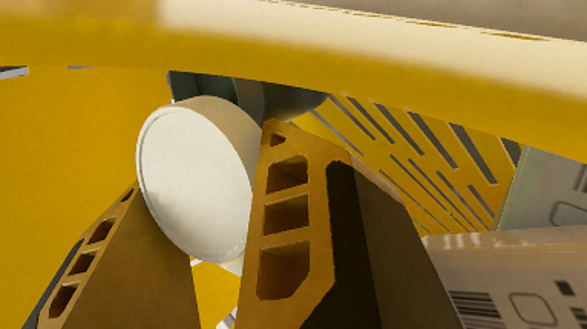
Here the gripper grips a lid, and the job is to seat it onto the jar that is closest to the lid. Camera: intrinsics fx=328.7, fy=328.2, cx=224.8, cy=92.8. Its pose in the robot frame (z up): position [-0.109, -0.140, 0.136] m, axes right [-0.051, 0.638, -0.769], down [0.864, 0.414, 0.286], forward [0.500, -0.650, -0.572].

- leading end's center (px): (215, 169)
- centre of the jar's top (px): (200, 93)
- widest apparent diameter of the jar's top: 123 px
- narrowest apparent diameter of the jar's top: 64 px
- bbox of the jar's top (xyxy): [168, 32, 241, 150]
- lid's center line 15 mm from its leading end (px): (186, 185)
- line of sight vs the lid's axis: 46.5 degrees
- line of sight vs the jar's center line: 59.2 degrees
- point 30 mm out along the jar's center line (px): (129, 118)
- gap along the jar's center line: 9.1 mm
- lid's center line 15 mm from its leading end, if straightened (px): (180, 187)
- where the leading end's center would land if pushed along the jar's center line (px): (234, 159)
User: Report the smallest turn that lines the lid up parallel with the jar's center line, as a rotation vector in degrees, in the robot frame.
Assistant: [10, 11, 0]
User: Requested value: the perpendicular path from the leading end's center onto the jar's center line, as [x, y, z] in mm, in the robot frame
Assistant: [-17.9, -22.5, 0.0]
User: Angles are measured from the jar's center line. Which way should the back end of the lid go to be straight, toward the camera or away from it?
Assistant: Away from the camera, by 15.3°.
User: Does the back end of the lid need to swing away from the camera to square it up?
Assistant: Yes
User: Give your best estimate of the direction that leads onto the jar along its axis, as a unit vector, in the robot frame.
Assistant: [0.00, 0.00, -1.00]
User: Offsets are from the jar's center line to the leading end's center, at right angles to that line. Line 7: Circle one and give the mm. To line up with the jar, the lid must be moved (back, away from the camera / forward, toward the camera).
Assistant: Back, away from the camera, 4.1 mm
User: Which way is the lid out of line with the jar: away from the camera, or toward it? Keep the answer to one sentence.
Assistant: It is out of line toward the camera.
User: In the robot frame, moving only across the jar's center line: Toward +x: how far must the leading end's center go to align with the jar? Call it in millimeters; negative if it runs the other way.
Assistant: -17.9
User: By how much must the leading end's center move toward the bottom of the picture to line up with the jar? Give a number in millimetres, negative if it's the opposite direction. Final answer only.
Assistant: -28.5
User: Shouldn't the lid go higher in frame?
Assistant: Yes
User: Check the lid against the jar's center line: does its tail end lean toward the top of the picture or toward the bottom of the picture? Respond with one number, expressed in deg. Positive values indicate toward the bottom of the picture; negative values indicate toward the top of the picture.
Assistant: -1.3
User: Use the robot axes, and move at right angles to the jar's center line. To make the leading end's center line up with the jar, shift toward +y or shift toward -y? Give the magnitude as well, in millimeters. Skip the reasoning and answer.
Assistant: -y, 22.5 mm
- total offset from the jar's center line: 28.8 mm
